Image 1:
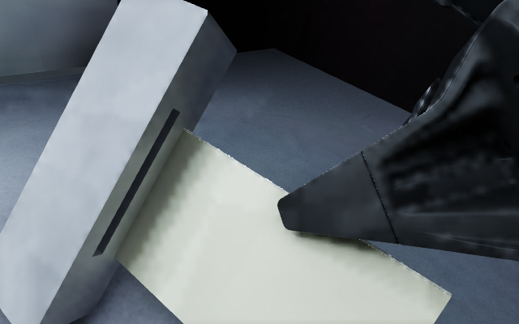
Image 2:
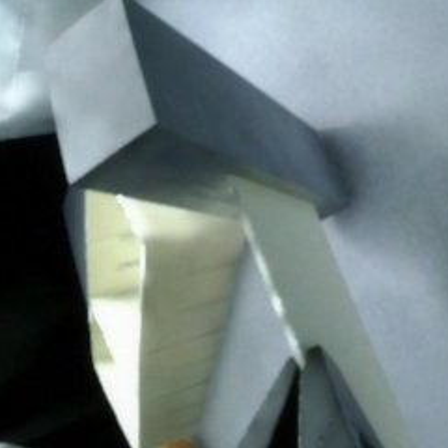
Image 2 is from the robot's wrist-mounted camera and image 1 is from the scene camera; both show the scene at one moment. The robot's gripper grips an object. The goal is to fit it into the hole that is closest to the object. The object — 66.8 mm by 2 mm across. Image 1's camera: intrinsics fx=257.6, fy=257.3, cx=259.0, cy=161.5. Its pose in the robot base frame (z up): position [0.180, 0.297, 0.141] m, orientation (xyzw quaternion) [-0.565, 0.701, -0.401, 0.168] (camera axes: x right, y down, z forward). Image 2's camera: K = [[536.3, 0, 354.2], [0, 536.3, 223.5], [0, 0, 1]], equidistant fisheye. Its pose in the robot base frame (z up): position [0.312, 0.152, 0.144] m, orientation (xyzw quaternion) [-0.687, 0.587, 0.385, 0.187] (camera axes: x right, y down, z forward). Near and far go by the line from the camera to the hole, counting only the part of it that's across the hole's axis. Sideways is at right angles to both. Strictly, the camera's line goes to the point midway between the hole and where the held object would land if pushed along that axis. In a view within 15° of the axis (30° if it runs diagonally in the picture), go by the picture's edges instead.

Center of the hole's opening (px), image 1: [136, 184]
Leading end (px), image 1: [149, 193]
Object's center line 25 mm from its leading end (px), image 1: [189, 224]
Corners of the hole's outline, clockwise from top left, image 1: [173, 108], [180, 111], [102, 254], [91, 257]
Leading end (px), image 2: [275, 192]
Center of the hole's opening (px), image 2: [245, 204]
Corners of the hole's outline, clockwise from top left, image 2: [181, 192], [195, 184], [290, 212], [280, 217]
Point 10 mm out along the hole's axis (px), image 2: [255, 230]
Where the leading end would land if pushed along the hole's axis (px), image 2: [275, 191]
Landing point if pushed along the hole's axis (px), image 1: [149, 192]

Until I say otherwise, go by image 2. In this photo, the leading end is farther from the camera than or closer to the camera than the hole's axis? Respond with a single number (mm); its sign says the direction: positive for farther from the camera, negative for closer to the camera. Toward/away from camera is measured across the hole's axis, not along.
0

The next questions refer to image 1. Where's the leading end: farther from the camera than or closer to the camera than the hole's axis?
Farther

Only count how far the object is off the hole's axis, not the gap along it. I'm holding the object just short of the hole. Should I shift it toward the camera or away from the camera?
I should shift it toward the camera.
